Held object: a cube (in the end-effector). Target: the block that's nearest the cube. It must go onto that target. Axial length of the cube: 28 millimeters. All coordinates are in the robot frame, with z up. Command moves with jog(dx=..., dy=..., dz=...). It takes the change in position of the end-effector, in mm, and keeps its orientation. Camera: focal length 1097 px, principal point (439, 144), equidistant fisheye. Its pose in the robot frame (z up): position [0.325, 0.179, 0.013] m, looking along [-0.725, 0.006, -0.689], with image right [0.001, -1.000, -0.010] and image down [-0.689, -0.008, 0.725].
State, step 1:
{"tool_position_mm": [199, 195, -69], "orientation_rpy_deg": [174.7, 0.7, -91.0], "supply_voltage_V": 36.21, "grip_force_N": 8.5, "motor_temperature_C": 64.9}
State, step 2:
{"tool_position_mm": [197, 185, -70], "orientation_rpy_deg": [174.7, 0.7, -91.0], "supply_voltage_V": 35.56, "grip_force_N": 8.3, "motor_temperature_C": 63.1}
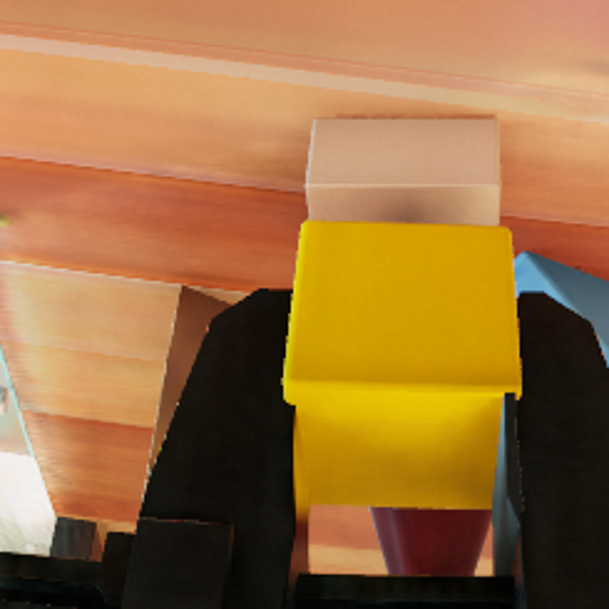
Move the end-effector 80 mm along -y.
jog(dx=0, dy=-80, dz=0)
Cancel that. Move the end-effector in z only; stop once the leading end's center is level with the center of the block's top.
jog(dx=0, dy=0, dz=-11)
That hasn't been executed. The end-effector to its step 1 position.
jog(dx=2, dy=10, dz=1)
